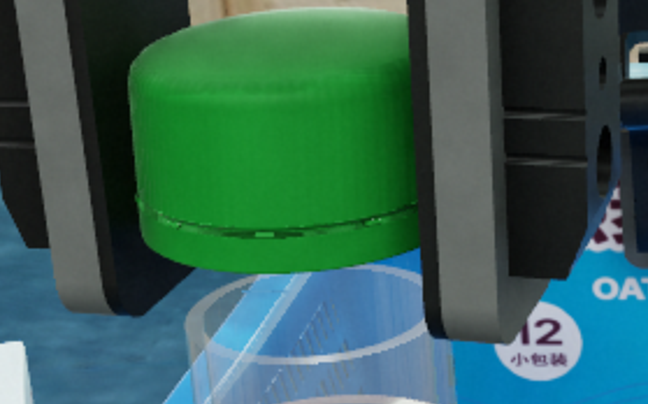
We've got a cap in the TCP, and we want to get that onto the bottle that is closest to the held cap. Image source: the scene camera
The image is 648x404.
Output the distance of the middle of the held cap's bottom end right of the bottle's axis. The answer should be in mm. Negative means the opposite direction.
0
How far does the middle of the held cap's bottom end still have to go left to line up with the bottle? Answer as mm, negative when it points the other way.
0
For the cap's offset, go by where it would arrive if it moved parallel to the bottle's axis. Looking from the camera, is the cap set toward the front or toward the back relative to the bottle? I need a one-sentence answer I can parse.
It is set toward the back.
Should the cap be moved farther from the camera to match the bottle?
No
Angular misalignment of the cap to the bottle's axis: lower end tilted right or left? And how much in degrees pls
1 deg left
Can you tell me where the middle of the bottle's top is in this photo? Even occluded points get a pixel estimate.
(314, 310)
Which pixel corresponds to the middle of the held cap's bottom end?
(302, 215)
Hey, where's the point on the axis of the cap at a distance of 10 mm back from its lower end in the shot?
(294, 114)
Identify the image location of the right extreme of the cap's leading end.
(465, 201)
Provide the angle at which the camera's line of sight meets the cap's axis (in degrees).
71
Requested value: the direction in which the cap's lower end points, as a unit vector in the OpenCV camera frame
[0.09, 0.95, 0.29]
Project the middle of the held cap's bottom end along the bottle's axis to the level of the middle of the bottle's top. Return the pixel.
(311, 300)
